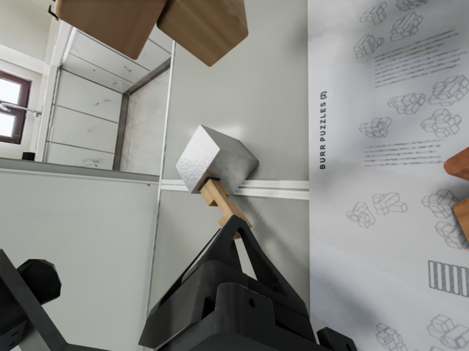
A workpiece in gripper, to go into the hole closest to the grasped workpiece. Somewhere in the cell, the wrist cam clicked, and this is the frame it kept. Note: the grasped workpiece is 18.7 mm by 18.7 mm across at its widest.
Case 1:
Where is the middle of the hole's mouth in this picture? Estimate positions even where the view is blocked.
x=209, y=184

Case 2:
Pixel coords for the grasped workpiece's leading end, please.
x=210, y=186

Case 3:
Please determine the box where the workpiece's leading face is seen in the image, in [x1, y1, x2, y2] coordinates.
[199, 178, 221, 192]

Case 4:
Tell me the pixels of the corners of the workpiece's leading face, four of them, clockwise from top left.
x=209, y=178, x=221, y=181, x=211, y=192, x=199, y=191

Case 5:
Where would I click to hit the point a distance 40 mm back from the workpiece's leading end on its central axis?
x=229, y=214

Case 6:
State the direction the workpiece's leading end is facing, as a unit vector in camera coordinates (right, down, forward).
[-0.52, -0.66, 0.53]

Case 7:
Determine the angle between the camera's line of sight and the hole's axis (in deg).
55°

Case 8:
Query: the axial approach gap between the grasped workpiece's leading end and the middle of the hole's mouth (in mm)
2 mm

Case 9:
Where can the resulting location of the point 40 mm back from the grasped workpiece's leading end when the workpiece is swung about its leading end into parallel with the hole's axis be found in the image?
x=228, y=214

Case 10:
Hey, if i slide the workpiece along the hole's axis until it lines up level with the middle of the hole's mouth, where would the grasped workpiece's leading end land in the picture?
x=209, y=184

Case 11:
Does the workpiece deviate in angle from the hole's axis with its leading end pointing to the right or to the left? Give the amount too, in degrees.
Left, 1°

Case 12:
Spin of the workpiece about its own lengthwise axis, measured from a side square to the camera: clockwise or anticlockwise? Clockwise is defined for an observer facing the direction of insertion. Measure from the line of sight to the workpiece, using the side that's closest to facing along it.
Anticlockwise

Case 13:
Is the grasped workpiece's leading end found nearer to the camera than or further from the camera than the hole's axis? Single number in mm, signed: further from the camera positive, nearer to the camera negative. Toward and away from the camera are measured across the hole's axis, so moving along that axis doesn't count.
1
